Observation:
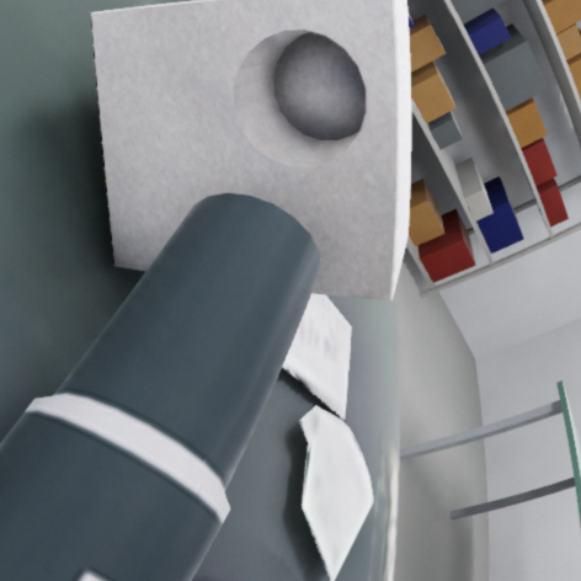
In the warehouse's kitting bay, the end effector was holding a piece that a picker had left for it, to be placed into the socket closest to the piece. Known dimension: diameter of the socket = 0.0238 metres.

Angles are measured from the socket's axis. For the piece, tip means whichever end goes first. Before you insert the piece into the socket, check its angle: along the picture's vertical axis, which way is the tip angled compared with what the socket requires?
Up
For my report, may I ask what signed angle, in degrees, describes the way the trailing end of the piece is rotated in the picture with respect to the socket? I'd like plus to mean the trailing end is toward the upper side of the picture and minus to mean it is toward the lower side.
-23°
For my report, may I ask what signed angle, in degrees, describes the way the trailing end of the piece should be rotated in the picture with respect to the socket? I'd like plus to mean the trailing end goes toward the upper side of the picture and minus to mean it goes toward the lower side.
+23°
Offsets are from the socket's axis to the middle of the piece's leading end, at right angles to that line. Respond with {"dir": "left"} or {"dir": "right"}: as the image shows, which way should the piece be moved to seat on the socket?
{"dir": "left"}
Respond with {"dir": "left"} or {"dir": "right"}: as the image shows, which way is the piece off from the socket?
{"dir": "right"}
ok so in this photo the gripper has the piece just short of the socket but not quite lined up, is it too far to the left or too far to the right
too far to the right
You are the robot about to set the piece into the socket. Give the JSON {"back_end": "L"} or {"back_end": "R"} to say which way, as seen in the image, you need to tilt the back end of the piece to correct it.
{"back_end": "R"}
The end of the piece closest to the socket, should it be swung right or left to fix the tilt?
It should be swung left.
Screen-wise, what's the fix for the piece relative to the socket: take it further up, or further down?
Take it further up on the screen.
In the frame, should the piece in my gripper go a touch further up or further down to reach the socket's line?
up
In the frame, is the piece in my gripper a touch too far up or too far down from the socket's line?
down
